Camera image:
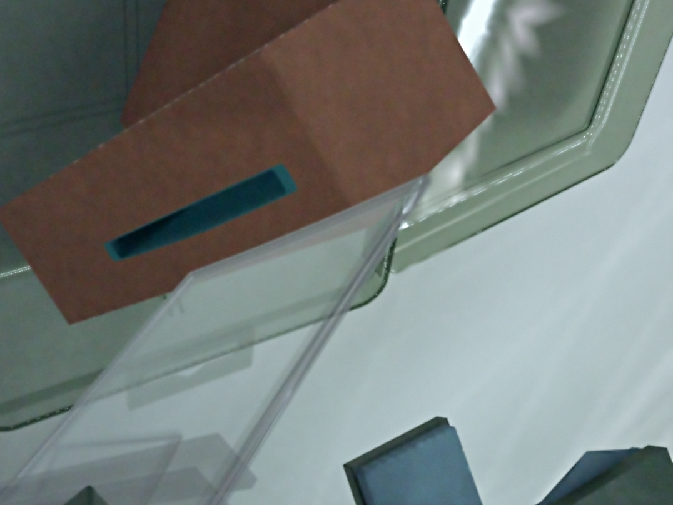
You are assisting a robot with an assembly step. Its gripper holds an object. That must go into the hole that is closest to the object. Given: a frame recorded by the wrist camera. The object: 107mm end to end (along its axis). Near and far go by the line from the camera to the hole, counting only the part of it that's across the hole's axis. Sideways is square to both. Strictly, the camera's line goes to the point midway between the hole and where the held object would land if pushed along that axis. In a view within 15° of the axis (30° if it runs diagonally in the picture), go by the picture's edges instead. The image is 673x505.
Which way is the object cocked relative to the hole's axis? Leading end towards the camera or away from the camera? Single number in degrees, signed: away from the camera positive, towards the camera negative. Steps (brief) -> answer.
If it were straight, the object would be seen about 50° from end-on
It's seen about 46° from end-on
Its rear end leans 50 - 46 = 4° towards the camera, so its leading end points away from the camera
Answer: 4
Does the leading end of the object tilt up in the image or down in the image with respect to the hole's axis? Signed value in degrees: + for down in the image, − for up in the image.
-9
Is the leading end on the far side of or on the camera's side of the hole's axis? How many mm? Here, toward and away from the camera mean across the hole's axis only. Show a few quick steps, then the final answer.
Leading end at (298, 231), hole at (188, 221)
Gap along the axis ≈ 8.1 mm
Pushed straight in, it lands at (328, 205)
Its miss has a component of 118.0 px towards the camera
Scale that way ≈ 3.74 px/mm
Offset = 118.0 / 3.74 = 31.6 mm
Answer: Camera's side, 31.6 mm
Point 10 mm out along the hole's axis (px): (151, 249)
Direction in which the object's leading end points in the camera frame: [0.44, -0.56, 0.70]
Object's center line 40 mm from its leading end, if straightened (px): (110, 395)
